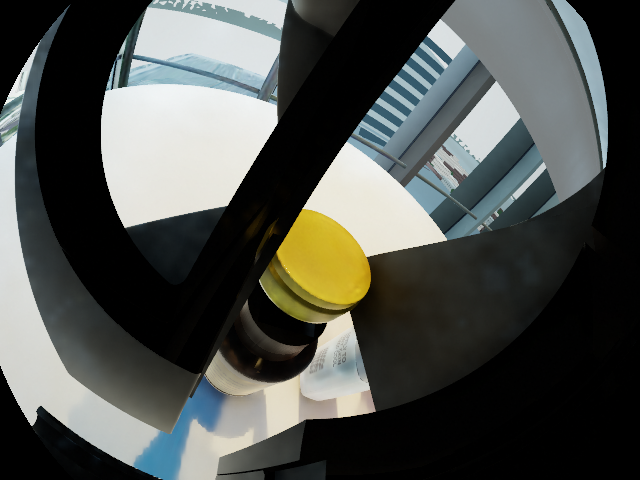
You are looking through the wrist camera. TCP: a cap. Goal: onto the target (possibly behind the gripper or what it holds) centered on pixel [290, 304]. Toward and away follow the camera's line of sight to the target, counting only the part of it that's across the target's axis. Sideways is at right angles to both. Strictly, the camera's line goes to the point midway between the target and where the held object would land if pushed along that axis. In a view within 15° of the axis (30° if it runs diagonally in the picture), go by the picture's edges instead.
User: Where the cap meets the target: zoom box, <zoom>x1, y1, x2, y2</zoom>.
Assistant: <zoom>190, 210, 400, 420</zoom>
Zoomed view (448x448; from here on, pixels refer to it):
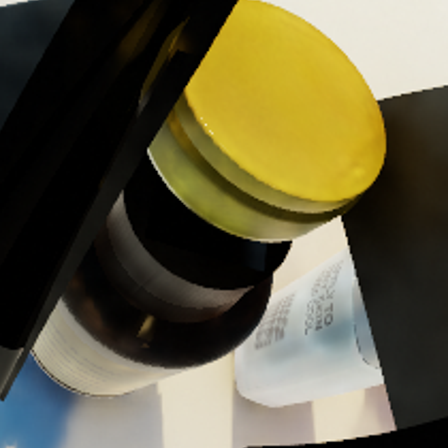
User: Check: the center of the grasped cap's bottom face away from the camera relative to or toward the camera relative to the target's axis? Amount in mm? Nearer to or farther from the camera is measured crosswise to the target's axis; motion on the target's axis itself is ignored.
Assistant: Away, 10.6 mm
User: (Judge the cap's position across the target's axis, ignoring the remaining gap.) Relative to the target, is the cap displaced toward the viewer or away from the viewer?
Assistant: Away from the viewer
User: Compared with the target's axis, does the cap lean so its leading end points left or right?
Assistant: Left
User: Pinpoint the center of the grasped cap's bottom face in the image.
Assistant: [248, 133]
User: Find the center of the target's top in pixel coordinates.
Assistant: [213, 201]
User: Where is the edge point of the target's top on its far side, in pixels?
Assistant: [257, 148]
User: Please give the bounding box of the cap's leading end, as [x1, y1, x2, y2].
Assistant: [138, 43, 340, 242]
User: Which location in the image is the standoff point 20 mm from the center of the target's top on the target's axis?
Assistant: [269, 139]
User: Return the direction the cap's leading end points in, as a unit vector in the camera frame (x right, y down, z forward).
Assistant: [-0.53, 0.60, 0.60]
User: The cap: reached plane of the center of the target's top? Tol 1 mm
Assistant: No
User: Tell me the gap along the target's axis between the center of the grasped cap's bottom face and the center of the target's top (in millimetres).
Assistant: 7.3 mm
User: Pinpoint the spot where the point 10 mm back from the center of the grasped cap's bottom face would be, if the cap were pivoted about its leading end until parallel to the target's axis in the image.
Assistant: [276, 100]
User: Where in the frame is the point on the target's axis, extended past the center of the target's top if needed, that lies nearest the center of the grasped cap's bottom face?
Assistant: [231, 181]
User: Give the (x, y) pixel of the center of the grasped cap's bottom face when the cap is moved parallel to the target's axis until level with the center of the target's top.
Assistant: [231, 154]
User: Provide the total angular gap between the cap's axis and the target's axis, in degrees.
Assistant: 3°
